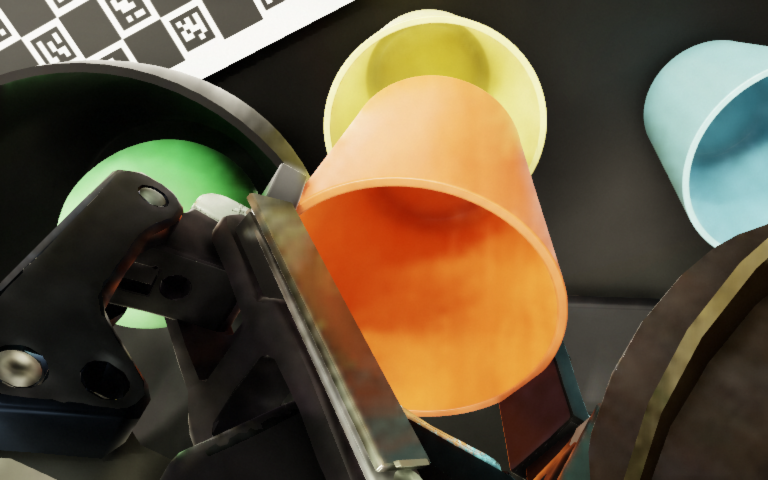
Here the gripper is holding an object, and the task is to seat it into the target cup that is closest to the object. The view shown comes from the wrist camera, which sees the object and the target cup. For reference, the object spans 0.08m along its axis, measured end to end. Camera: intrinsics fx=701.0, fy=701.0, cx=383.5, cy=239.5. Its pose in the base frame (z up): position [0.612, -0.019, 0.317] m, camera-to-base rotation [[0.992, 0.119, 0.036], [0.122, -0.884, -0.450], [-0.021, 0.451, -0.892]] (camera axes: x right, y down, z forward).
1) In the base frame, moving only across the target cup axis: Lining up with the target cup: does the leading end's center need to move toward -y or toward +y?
+y
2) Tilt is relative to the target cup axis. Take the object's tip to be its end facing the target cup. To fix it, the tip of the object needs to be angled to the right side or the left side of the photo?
It needs to be angled to the left side.
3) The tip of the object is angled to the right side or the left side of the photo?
It is angled to the right side.
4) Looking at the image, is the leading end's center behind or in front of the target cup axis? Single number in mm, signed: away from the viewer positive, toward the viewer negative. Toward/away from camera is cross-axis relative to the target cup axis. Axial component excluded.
4
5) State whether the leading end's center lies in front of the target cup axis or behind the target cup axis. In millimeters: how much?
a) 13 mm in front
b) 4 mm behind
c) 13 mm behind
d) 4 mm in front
b
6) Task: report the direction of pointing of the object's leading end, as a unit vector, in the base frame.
[0.10, 0.18, -0.98]
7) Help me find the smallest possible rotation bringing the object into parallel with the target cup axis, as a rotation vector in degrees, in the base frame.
[-10, 6, 0]
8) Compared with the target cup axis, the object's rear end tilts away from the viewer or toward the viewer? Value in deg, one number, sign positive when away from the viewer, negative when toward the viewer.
8
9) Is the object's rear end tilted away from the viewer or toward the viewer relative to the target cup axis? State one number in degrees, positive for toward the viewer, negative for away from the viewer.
-8
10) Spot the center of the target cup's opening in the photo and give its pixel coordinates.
(434, 130)
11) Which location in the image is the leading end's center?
(434, 153)
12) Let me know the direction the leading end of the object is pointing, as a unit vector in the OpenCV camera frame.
[0.14, -0.59, 0.80]
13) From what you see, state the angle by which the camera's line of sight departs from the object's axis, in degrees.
30°
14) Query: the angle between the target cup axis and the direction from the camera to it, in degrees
18°
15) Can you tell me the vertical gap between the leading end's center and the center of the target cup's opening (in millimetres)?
11 mm
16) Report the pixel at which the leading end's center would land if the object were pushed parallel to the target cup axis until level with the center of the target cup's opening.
(432, 143)
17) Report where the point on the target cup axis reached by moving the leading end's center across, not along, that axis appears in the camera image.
(436, 141)
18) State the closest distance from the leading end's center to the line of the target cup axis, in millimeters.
5 mm
